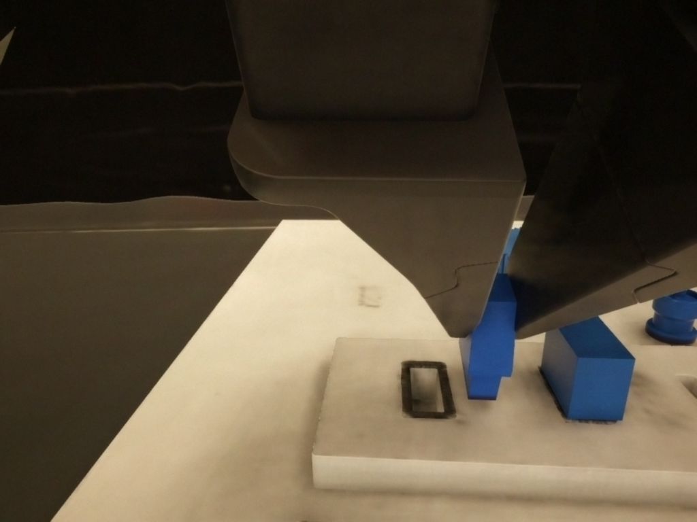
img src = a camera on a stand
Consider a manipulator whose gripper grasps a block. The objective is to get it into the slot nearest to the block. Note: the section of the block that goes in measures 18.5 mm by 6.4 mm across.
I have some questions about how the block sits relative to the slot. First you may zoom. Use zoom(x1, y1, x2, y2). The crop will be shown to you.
zoom(320, 230, 590, 500)
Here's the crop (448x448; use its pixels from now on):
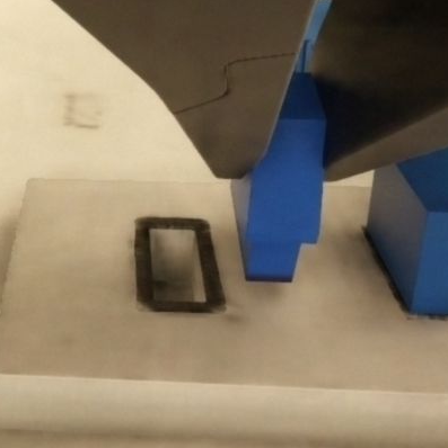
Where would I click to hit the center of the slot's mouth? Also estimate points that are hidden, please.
(175, 260)
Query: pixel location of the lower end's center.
(259, 231)
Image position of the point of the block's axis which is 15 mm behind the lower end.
(273, 158)
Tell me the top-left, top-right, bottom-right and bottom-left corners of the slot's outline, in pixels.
(148, 224), (195, 226), (207, 302), (153, 300)
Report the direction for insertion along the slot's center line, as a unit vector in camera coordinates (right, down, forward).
[0.02, 0.94, 0.35]
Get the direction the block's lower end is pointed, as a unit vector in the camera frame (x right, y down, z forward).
[0.02, 0.81, 0.59]
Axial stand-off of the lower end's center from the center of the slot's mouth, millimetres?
4.1 mm
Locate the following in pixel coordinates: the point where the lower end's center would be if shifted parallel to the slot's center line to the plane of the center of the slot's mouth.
(257, 254)
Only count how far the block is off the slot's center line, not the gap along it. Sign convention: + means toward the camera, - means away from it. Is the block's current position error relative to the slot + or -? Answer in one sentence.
The error is -.
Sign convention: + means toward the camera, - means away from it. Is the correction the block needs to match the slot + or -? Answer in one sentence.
The correction is +.
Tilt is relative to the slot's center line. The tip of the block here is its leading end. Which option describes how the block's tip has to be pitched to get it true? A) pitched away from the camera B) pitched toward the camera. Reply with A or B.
B
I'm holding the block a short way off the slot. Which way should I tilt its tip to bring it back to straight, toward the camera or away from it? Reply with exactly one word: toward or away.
toward
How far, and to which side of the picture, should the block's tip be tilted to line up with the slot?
3° to the right
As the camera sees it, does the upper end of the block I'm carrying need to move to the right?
No
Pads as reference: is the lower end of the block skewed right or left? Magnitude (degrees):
0 degrees
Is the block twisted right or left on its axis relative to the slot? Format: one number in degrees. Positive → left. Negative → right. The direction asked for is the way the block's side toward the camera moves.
-1
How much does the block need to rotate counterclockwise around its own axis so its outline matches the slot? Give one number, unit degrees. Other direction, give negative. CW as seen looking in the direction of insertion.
-1
